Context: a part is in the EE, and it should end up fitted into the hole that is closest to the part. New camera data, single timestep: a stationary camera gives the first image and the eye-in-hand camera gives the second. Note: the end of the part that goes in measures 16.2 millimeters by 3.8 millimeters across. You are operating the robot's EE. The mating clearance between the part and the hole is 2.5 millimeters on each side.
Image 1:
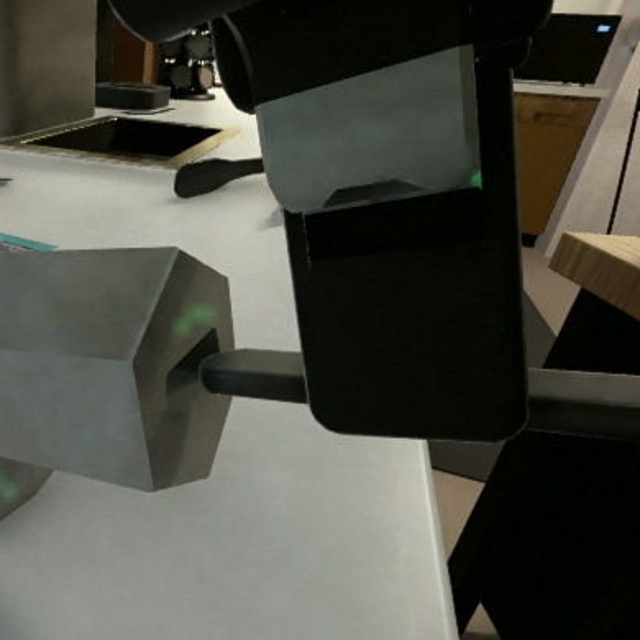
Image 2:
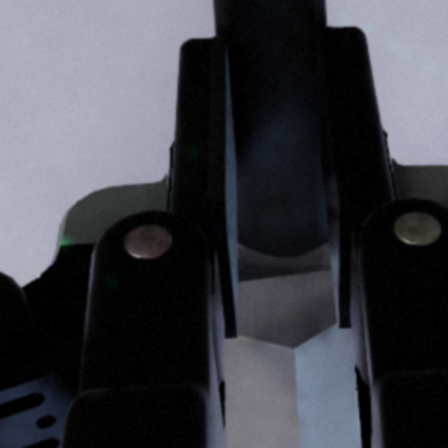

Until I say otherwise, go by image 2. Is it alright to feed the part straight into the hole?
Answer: No. Twist the part 11° anticlockwise, as seen from its tail end. Then push it straight in.
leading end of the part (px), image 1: [203, 367]
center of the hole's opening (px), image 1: [195, 372]
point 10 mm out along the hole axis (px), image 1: [254, 378]
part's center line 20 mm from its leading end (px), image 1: [336, 379]
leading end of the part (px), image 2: [283, 254]
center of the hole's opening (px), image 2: [274, 259]
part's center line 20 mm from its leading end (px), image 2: [278, 151]
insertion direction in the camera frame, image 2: [0.03, 0.78, 0.63]
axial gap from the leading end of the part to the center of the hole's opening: 2.2 mm
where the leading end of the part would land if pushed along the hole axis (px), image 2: [284, 265]
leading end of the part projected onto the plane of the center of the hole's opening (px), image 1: [190, 365]
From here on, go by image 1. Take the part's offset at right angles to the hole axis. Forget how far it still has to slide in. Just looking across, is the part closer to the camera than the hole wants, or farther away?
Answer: closer
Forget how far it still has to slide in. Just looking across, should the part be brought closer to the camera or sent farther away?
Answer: farther away
